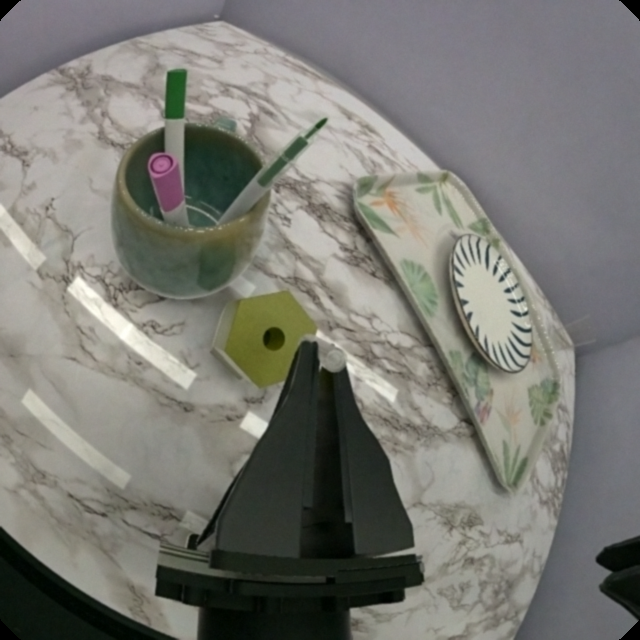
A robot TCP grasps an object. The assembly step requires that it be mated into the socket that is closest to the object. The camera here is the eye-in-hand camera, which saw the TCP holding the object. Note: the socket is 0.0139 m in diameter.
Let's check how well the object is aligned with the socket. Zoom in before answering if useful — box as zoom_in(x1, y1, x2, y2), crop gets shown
zoom_in(220, 270, 390, 440)
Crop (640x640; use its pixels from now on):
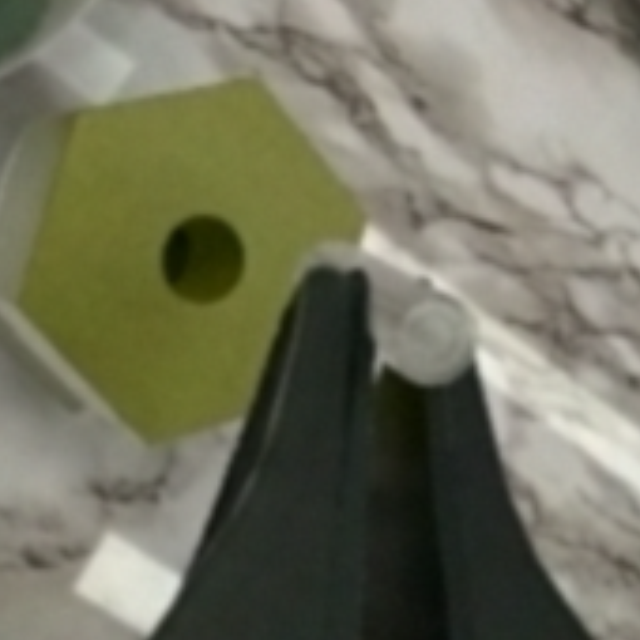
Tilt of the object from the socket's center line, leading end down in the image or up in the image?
Up
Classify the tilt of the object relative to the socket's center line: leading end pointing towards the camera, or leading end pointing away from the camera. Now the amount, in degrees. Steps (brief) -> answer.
Leading end at (333, 280)
30 mm back along its center line: (402, 320)
If it were straight, that would be at (466, 299)
The difference has a component of 55.1 px towards the camera
At about 8.01 px/mm, that's 55.1 / 8.01 = 6.9 mm
Its rear end leans asin(6.9 / 30) = 13° that way, so its leading end points away from the camera
=> 13° away
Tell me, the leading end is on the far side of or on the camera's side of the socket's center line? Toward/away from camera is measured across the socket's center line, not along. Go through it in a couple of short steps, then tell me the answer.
Leading end at (333, 280), socket at (203, 259)
Gap along the axis ≈ 33.4 mm
Pushed straight in, it lands at (232, 265)
Its miss has a component of 29.8 px away from the camera
Scale that way ≈ 6.01 px/mm
Offset = 29.8 / 6.01 = 5.0 mm
=> Far side
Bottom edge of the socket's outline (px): (197, 304)
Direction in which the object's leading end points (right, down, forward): [-0.27, -0.06, 0.96]
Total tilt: 15°
